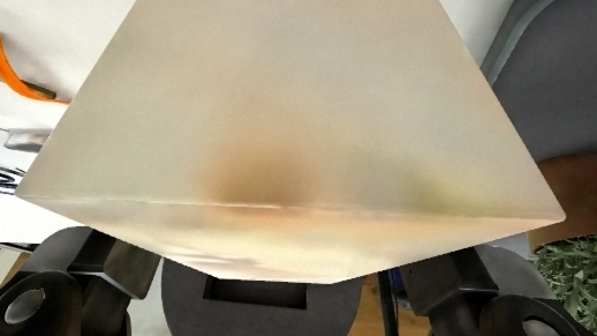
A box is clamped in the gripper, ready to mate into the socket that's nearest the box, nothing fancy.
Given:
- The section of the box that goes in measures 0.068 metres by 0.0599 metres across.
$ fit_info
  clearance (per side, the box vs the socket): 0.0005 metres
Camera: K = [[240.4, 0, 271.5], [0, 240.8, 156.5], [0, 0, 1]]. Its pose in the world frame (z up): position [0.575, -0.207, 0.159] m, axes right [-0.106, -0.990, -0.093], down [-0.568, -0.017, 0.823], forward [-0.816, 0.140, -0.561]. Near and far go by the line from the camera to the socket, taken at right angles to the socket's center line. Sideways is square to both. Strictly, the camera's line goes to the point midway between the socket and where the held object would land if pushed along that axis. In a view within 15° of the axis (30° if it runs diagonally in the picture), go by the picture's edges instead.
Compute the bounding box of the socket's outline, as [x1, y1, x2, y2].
[202, 211, 307, 309]

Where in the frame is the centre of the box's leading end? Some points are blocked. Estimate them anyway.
(276, 230)

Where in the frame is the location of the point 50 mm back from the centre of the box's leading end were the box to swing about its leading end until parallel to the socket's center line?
(267, 198)

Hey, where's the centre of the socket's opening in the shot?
(258, 254)

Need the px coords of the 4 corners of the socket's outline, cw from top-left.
(221, 211), (307, 216), (306, 309), (202, 298)

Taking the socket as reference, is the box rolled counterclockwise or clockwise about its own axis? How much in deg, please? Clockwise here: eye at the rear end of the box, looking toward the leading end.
counterclockwise, 3 deg

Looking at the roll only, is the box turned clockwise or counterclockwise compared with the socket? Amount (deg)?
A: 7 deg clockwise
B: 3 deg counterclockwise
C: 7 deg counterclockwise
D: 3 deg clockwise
B

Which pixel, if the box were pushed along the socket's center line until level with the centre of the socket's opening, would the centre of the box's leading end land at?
(279, 239)

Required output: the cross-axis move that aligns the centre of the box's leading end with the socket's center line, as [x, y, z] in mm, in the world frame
[0.0, 13.8, 11.4]

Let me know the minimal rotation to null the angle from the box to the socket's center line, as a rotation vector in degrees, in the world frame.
[0, 3, 6]

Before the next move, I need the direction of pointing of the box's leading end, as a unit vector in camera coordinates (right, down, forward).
[0.00, 0.51, 0.86]

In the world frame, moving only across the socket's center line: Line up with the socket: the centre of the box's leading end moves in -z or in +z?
+z

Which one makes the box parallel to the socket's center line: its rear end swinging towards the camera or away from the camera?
away

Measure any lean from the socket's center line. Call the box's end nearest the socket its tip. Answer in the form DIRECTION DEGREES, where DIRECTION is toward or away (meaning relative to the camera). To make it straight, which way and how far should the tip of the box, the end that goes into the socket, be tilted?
toward 6

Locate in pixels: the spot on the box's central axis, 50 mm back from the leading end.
(278, 205)

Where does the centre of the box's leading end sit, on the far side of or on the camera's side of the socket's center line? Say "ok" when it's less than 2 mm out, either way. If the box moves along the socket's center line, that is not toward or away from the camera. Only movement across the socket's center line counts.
far side
